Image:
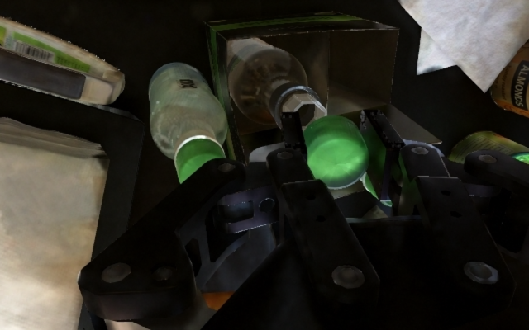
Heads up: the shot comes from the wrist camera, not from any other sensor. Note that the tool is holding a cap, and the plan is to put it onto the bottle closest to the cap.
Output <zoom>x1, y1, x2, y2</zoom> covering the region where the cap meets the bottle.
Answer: <zoom>230, 60, 380, 210</zoom>
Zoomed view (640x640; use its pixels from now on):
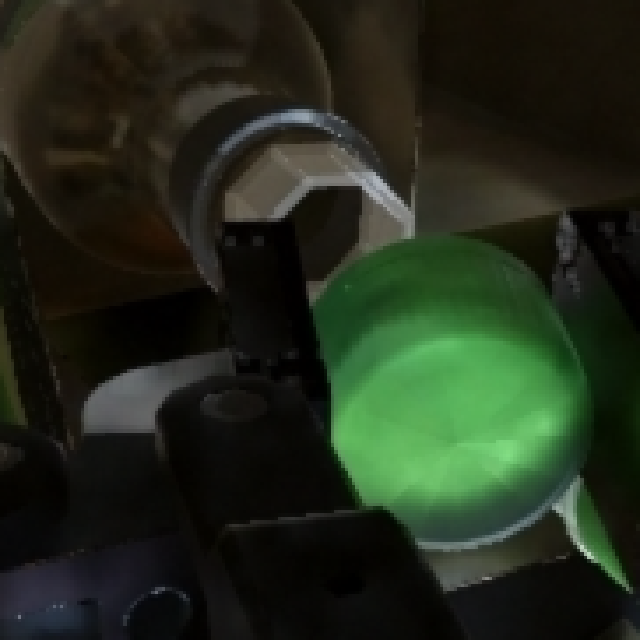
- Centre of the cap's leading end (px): x=428, y=352
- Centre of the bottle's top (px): x=336, y=254
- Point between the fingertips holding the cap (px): x=422, y=308
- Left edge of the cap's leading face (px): x=297, y=350
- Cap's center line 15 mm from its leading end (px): x=453, y=432
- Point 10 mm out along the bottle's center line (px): x=368, y=282
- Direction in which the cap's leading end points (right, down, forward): [-0.02, -0.53, 0.85]
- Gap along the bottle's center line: 34.0 mm
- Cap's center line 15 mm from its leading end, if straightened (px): x=495, y=412
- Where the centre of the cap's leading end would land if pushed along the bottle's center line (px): x=308, y=246
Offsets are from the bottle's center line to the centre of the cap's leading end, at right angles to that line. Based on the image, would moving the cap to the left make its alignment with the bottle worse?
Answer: Yes
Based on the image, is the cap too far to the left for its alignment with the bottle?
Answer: Yes
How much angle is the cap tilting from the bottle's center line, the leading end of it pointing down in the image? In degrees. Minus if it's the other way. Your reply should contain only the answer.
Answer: -7
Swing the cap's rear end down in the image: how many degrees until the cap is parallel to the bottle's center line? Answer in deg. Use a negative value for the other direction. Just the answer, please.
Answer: -7
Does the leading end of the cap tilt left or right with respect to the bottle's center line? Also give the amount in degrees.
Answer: Right, 14°
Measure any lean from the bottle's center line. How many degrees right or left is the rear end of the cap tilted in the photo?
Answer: 14° left.
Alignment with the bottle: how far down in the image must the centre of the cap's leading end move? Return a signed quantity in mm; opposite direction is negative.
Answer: 1.4
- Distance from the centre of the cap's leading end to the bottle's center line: 3.7 mm
